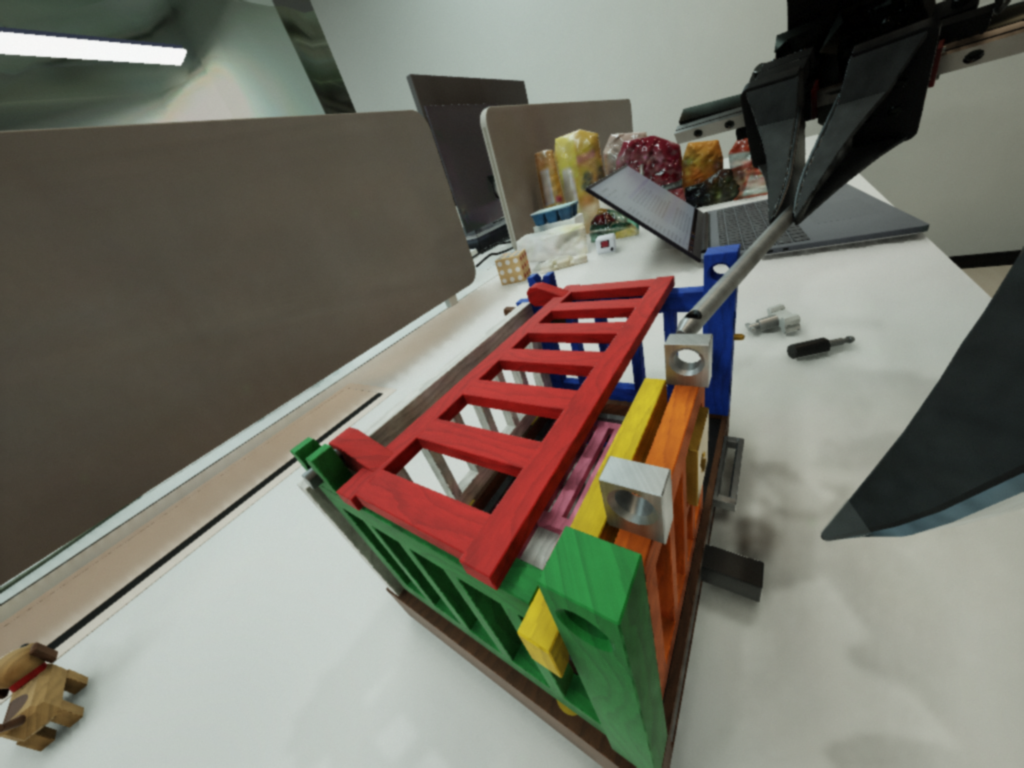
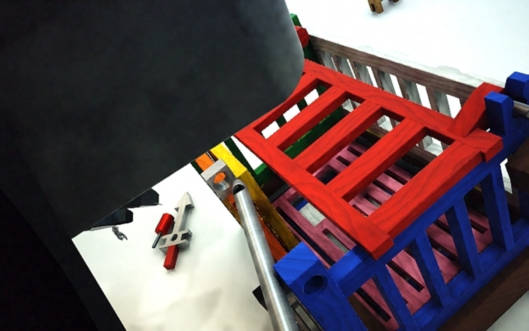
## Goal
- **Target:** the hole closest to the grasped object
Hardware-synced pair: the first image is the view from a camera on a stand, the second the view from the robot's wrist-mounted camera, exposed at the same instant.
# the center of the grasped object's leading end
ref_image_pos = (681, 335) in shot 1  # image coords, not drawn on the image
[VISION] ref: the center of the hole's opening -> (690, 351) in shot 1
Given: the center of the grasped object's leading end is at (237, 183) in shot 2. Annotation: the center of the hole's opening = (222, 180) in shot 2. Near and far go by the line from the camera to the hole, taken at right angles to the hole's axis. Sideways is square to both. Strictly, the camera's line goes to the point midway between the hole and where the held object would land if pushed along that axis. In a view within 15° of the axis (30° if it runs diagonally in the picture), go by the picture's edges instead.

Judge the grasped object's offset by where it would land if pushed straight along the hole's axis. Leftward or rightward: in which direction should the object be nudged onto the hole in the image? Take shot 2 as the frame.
Leftward
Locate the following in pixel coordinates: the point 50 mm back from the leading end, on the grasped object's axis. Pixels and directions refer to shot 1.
(732, 278)
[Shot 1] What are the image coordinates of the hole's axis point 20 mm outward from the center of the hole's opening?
(699, 325)
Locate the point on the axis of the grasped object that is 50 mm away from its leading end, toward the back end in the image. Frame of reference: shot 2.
(259, 247)
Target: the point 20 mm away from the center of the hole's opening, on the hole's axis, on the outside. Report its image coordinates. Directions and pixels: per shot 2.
(238, 198)
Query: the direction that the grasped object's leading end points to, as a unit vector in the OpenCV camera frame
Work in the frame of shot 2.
[-0.23, -0.50, 0.83]
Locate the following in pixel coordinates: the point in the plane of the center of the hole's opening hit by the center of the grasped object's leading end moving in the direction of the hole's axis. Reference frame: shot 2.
(229, 174)
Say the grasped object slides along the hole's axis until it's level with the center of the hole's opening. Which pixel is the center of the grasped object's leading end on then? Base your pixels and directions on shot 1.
(675, 349)
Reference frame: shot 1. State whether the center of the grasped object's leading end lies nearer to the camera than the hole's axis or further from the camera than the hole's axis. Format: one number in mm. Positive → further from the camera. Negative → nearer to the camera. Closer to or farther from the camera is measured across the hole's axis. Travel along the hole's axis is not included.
1
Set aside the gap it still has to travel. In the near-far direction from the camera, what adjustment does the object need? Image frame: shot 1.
Move it nearer the camera.
